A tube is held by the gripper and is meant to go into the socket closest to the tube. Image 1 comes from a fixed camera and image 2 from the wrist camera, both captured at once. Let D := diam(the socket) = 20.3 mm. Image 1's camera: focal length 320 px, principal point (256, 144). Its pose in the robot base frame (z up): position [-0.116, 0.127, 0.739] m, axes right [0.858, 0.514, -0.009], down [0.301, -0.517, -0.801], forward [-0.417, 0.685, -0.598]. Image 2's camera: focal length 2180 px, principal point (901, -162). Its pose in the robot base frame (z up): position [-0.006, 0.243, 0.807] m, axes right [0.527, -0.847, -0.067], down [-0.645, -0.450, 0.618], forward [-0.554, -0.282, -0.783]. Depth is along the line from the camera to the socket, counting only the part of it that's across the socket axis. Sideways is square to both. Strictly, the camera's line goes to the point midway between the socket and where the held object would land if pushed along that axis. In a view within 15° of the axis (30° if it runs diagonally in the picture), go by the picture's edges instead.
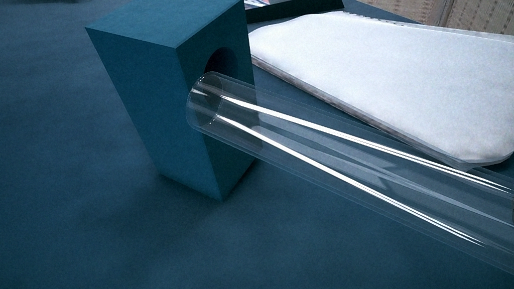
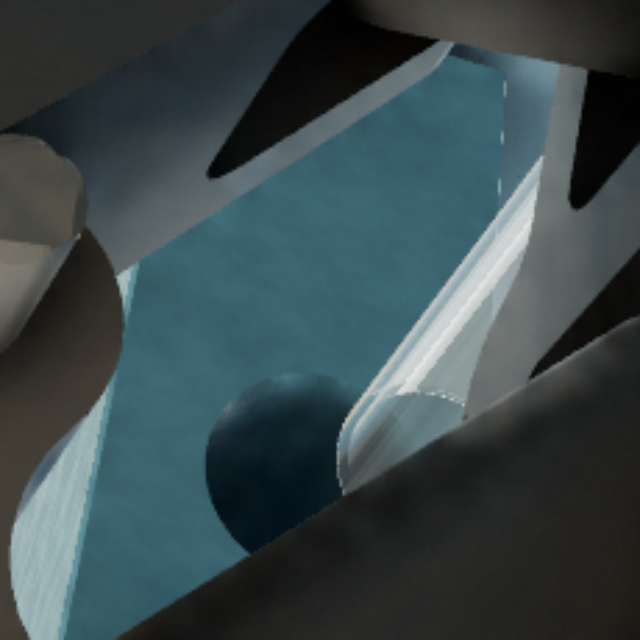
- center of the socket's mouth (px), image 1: (221, 77)
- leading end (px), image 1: (205, 100)
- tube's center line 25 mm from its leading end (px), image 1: (272, 128)
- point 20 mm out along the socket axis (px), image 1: (273, 91)
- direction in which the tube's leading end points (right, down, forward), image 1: [-0.85, -0.37, 0.37]
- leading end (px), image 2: (435, 476)
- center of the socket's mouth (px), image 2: (316, 474)
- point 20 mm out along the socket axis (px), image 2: (406, 359)
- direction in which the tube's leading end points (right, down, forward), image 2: [-0.54, 0.69, 0.48]
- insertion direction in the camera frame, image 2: [-0.53, 0.64, 0.55]
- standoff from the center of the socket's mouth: 1 mm
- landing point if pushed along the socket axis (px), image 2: (431, 480)
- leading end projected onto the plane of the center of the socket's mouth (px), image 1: (203, 100)
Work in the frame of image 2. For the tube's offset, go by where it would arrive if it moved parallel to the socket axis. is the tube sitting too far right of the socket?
yes
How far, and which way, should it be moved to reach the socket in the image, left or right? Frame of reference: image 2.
8 mm left
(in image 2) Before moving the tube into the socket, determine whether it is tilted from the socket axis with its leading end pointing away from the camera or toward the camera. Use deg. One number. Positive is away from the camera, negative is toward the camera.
-5
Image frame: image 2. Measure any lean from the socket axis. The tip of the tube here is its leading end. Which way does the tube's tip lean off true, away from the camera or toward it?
Toward
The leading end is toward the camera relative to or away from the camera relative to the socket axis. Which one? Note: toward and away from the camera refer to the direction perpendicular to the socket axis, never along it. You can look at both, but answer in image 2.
away
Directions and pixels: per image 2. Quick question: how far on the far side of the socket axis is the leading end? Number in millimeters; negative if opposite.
7
